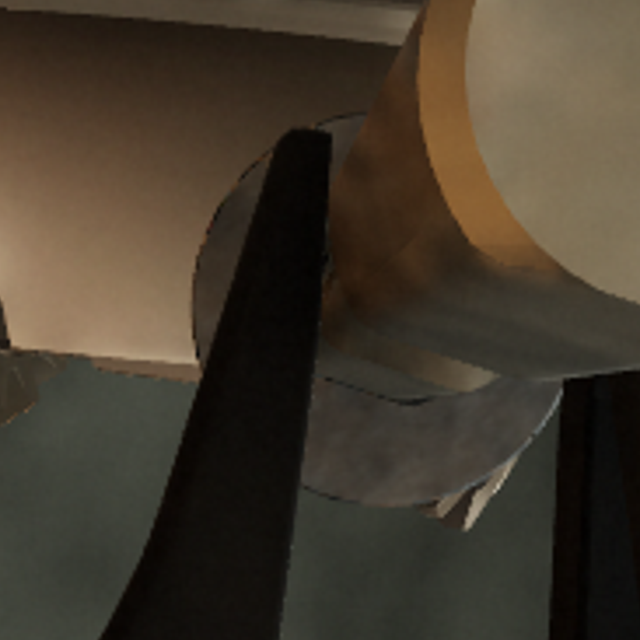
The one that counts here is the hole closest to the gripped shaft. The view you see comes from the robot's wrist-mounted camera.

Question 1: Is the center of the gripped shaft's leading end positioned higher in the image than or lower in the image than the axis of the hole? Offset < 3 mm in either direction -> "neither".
neither

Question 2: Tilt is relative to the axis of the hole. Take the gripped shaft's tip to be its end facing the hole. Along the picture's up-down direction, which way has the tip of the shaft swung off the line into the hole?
Downward

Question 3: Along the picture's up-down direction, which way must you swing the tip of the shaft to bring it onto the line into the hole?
Upward

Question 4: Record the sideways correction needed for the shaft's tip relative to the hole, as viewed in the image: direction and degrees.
Right, 10°
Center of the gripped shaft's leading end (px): (374, 308)
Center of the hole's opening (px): (385, 306)
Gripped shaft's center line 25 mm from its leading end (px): (398, 291)
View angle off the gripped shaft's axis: 6°
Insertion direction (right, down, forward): [0.03, 0.11, 0.99]
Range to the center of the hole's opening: 20.1 cm
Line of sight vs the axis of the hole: 5°

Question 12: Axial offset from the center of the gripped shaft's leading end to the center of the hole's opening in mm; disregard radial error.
Unclear from nearly end-on: roughly 0 to 17 mm. A side view would help.
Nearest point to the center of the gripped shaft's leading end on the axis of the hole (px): (378, 311)
